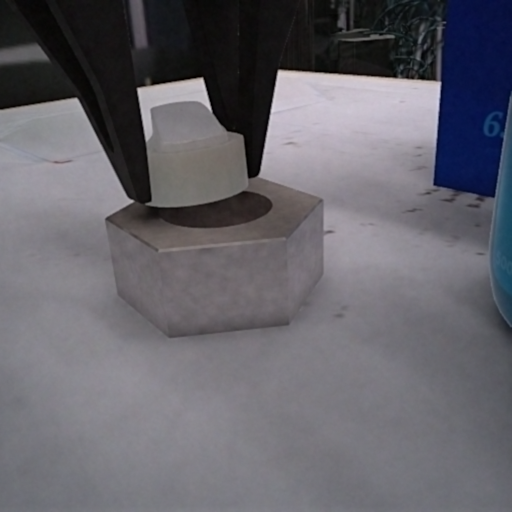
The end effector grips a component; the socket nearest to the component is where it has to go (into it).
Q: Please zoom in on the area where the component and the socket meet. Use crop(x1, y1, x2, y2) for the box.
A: crop(50, 40, 320, 310)
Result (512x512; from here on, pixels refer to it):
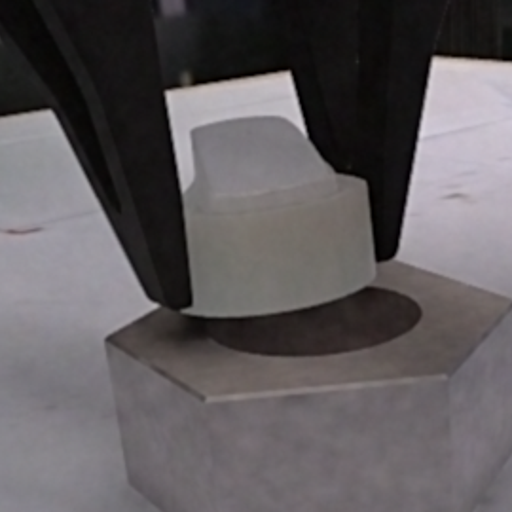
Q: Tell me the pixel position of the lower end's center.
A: (275, 286)
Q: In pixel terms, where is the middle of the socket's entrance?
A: (314, 317)
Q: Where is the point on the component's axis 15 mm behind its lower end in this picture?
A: (259, 189)
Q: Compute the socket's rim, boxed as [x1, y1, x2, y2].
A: [206, 283, 421, 357]
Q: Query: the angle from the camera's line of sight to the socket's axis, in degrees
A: 70.7 degrees
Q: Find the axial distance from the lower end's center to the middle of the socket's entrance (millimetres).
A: 5 mm
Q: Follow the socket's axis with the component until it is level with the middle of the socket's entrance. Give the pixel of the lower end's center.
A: (277, 316)
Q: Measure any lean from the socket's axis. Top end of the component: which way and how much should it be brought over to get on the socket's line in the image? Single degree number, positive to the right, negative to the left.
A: 3.7°
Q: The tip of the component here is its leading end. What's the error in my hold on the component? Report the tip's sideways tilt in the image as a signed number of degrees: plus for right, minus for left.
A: 3.7°
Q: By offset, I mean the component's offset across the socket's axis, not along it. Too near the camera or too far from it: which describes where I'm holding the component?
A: Too far from it.
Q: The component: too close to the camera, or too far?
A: Too far
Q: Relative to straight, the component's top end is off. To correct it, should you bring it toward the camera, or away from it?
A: toward
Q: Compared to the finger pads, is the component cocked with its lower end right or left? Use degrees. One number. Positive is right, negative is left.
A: 0.2
